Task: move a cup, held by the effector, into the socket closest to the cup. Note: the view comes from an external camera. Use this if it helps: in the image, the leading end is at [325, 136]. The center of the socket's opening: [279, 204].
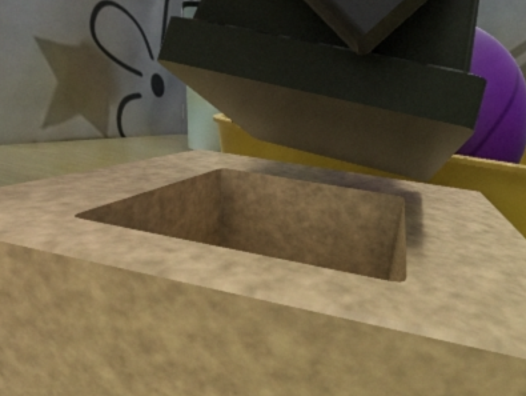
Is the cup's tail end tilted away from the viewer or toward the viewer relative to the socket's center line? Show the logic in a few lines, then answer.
If it were straight, the cup would be seen about 85° from end-on
It's seen about 104° from end-on
Its tail end leans 104 - 85 = 19° away from the viewer, so its leading end points toward the viewer
So: Away
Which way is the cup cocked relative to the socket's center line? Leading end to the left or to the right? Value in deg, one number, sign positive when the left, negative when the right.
11
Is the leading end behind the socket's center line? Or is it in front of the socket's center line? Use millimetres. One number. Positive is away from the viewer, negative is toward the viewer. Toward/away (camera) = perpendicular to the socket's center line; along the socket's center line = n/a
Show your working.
Leading end at [325, 136], socket at [279, 204]
Gap along the axis ≈ 14.5 mm
Pushed straight in, it lands at [318, 199]
Its miss has a component of 8.2 px away from the viewer
Scale that way ≈ 1.3 px/mm
Offset = 8.2 / 1.3 = 6.3 mm
So: 6.3
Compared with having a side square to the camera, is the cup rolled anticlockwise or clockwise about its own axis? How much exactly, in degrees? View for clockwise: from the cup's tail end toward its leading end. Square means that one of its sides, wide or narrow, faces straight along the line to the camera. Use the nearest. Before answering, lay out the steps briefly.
Across its leading end, its midline runs from [218, 110] to [443, 164]
Square to the camera, that would run from [209, 101] to [435, 169]
So it's rolled about 13° clockwise
So: 13° clockwise
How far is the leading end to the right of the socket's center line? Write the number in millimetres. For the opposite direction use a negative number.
8.4
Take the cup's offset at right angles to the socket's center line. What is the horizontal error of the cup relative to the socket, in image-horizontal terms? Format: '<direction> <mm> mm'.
right 8.4 mm
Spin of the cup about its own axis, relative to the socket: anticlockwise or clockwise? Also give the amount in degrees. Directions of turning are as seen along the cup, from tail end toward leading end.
0°
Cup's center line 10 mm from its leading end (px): [337, 92]
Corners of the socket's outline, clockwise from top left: [68, 216], [221, 167], [404, 196], [407, 284]
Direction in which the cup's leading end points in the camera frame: [-0.27, 0.96, -0.05]
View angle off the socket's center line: 73°
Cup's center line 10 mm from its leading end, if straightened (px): [330, 88]
